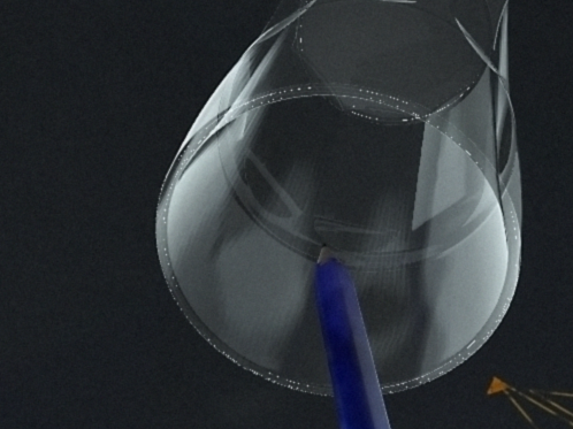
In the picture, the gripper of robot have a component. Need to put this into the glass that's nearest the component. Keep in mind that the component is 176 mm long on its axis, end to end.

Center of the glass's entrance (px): (332, 253)
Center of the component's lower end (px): (323, 244)
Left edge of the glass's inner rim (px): (166, 208)
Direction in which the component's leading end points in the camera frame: [0.01, -0.50, 0.87]
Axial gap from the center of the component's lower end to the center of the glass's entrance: 4.2 mm
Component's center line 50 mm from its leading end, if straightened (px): (281, 388)
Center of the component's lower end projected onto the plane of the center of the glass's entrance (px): (327, 233)
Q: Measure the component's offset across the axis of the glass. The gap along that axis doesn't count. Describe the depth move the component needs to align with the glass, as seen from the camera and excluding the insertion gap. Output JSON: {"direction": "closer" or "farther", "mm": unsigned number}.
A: {"direction": "farther", "mm": 4.6}
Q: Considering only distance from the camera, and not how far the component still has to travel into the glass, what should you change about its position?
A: Move it farther from the camera
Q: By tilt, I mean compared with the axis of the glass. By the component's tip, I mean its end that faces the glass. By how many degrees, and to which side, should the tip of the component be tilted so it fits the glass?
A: 11.1° to the right
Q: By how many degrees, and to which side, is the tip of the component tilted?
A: 11.1° to the left
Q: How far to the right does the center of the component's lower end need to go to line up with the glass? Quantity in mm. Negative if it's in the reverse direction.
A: 2.2
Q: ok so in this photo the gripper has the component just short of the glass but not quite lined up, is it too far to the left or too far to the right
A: too far to the left
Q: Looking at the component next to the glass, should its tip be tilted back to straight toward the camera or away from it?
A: Its tip should be tilted back toward the camera.
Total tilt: 16.5 degrees
